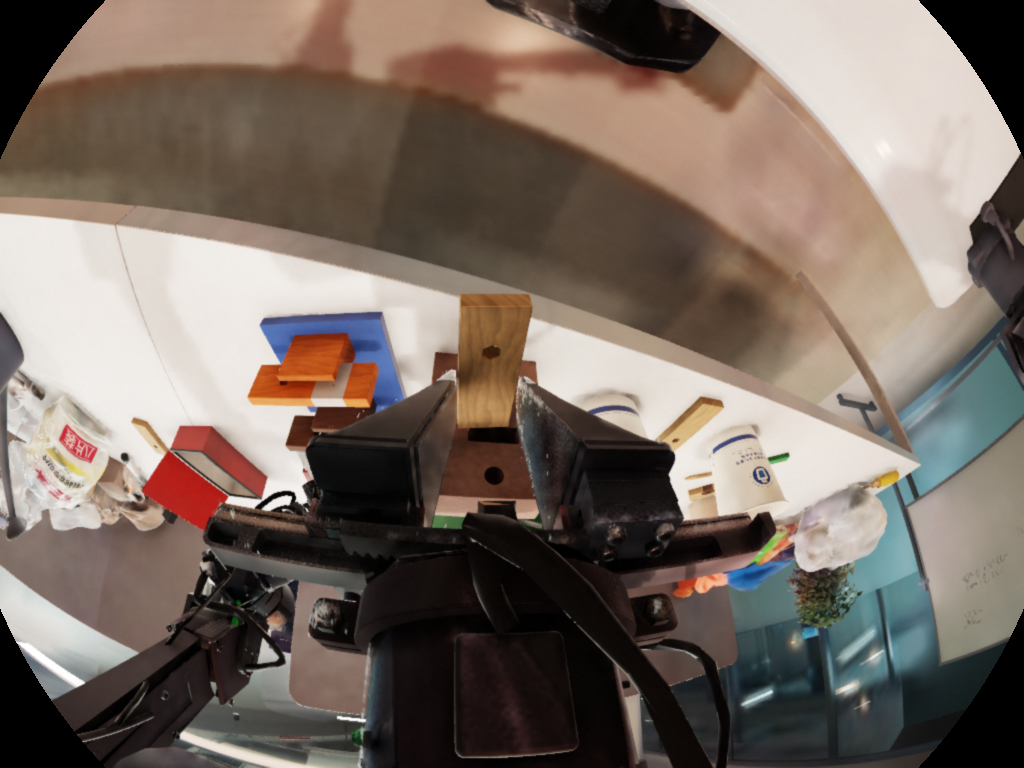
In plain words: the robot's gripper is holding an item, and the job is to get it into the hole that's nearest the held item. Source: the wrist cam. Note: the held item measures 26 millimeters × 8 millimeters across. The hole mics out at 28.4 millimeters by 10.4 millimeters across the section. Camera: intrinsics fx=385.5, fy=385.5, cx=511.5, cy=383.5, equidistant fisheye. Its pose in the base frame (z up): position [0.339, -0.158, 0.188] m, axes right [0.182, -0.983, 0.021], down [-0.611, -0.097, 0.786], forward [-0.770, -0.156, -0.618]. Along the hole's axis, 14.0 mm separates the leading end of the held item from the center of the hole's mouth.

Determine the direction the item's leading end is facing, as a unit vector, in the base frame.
[-1.00, -0.06, 0.01]
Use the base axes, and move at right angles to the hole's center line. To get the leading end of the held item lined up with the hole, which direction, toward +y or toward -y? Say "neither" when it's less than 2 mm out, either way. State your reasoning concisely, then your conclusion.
Move to the right ≈ 7.4 mm, along [0.00, -0.98, 0.20]
Move away from the viewer ≈ 2.7 mm, along [0.00, -0.20, -0.98]
y: 7.4 × -0.98 + 2.7 × -0.2 = -7.8 mm
Answer: -y
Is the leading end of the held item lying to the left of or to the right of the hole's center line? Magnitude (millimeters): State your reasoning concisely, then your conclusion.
Leading end at (482,421), hole at (493,434)
Gap along the axis ≈ 14.0 mm
Pushed straight in, it lands at (479,435)
Its miss has a component of 13.6 px to the left
Scale that way ≈ 1.83 px/mm
Offset = 13.6 / 1.83 = 7.4 mm
Answer: 7.4 mm left
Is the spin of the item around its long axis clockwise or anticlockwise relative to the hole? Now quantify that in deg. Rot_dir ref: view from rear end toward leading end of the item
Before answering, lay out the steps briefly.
Across its leading end, its midline runs from (457,422) to (507,420)
Matched to the hole, that would run from (457,420) to (507,422)
So it's rolled about 5° anticlockwise
Answer: 5 deg anticlockwise
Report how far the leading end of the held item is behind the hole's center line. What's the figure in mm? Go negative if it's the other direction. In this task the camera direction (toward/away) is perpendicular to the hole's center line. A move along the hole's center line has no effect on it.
-2.7
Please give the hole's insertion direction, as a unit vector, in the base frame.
[-1.00, 0.00, 0.00]
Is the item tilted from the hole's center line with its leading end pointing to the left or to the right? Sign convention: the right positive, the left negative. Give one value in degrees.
4
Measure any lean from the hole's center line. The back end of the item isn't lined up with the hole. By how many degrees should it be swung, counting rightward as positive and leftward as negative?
+4°
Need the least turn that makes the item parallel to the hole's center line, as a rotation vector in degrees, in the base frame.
[0, 0, -4]
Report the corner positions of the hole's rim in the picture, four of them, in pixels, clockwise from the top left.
(468,424), (518,428), (519,444), (467,440)
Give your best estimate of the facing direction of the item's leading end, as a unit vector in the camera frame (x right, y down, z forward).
[-0.12, 0.62, 0.78]
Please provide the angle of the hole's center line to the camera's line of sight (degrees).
32
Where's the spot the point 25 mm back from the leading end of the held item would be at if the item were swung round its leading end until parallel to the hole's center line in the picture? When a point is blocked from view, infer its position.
(489,392)
